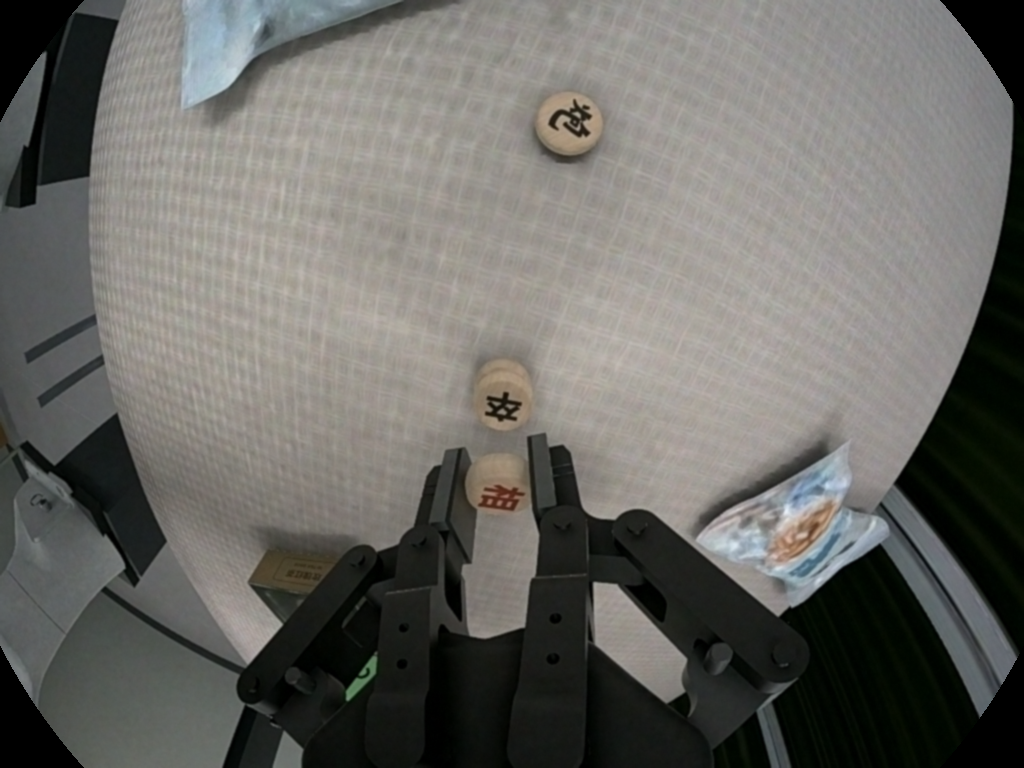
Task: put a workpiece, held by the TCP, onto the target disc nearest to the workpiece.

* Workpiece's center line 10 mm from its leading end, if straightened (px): (499, 492)
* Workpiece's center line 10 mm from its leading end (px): (501, 495)
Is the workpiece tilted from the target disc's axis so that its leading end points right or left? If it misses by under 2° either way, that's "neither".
Left
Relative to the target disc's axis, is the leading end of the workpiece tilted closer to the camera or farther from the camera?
Closer
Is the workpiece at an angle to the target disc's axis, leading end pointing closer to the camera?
Yes
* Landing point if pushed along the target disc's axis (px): (504, 429)
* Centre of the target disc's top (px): (503, 407)
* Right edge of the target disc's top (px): (532, 409)
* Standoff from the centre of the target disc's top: 27.5 mm
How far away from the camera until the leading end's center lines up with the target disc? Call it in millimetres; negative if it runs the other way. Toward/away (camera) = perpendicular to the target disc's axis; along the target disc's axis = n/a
-10.7
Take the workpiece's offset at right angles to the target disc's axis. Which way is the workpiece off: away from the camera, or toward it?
away
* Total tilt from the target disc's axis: 12°
